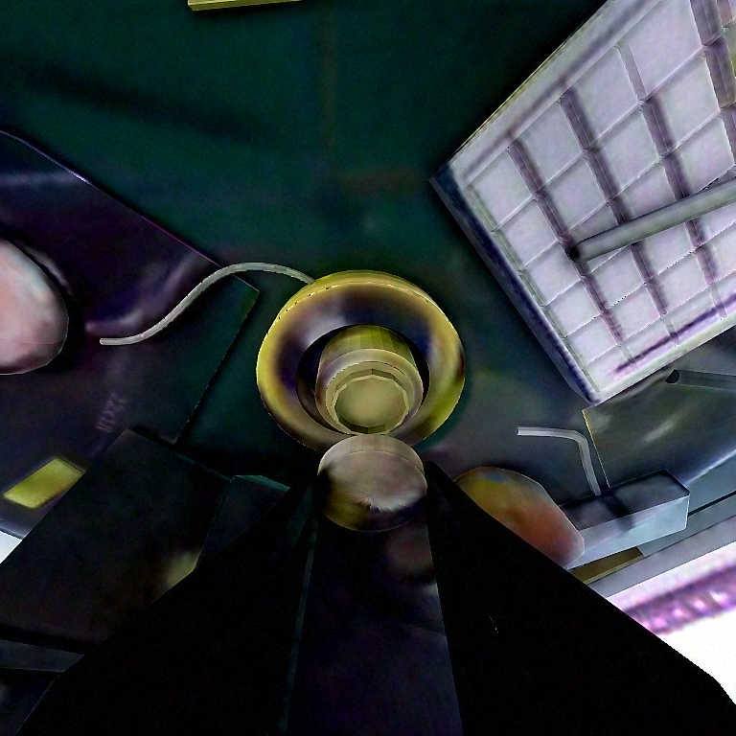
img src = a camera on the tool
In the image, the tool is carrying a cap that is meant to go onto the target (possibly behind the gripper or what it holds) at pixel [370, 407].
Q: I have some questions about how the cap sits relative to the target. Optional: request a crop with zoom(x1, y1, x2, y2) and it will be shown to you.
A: zoom(250, 350, 450, 550)
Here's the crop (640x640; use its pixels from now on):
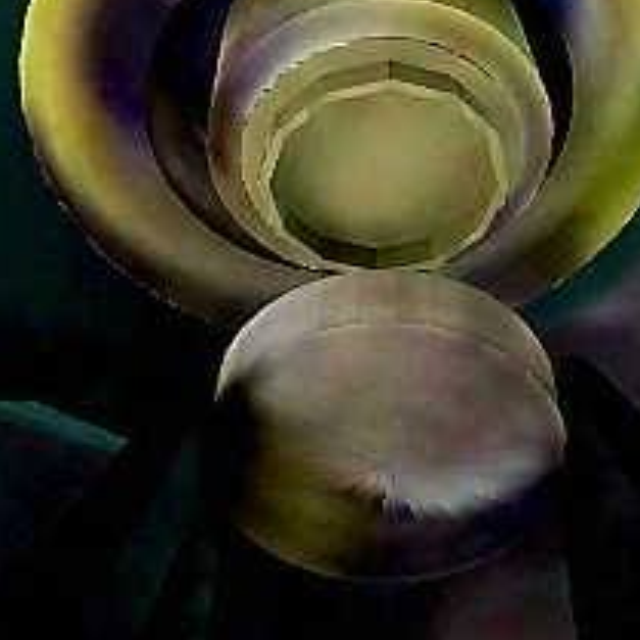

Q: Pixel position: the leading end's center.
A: [385, 405]

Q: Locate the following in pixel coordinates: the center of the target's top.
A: [384, 185]

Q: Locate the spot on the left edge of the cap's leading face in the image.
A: [217, 413]

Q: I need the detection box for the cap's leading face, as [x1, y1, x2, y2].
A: [216, 269, 554, 521]

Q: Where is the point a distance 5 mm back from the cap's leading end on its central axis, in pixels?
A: [386, 438]

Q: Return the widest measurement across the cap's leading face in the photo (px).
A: 339

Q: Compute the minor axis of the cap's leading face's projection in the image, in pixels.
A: 251

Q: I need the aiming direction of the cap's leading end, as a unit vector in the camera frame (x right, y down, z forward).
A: [0.00, -0.44, 0.90]

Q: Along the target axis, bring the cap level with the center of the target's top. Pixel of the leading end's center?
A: [374, 245]

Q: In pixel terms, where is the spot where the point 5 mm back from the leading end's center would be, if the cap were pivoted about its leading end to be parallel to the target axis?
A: [388, 441]

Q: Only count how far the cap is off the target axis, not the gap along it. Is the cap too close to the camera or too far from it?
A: Too far

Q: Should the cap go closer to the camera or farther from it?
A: Closer

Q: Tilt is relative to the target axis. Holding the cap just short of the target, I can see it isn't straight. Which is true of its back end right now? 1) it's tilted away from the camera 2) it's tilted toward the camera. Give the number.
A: 2

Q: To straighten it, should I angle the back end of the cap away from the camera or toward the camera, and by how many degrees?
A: Away from the camera, 5 degrees
